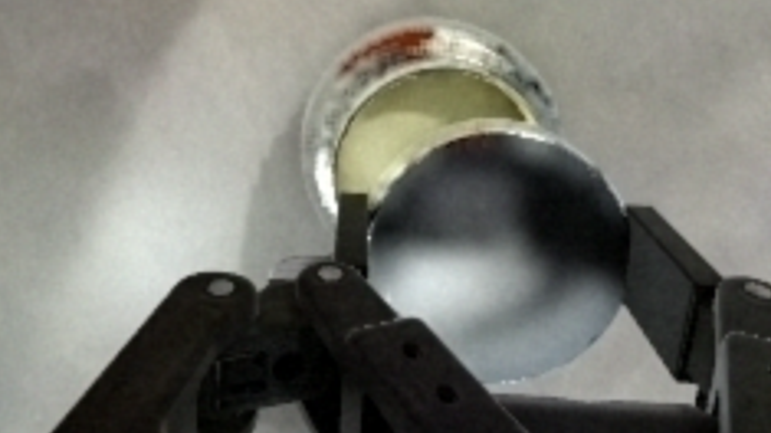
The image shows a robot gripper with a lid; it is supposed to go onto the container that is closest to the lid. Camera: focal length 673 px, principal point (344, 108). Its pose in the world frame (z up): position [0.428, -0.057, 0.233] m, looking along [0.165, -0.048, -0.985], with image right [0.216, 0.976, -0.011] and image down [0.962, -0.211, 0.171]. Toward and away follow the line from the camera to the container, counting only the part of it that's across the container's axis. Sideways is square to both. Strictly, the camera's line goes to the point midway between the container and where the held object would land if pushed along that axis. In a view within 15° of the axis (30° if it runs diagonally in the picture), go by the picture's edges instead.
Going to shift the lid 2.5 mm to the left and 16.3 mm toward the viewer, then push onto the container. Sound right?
Yes. It's already straight, so go ahead.
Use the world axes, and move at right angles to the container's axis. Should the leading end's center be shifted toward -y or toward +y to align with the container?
-y
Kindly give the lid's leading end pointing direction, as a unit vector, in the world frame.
[-0.01, 0.02, -1.00]
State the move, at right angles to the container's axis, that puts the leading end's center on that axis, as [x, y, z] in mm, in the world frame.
[-15.1, -6.7, 0.0]
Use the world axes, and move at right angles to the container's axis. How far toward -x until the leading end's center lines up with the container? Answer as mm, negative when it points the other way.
15.1
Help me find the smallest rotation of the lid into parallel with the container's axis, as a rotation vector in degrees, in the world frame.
[-1, 0, 0]
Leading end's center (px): (487, 241)
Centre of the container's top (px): (443, 177)
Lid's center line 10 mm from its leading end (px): (494, 257)
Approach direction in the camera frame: [0.01, -0.17, 0.99]
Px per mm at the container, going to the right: 3.8
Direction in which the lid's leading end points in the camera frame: [0.03, -0.18, 0.98]
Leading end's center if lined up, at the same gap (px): (449, 190)
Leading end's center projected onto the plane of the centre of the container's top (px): (478, 225)
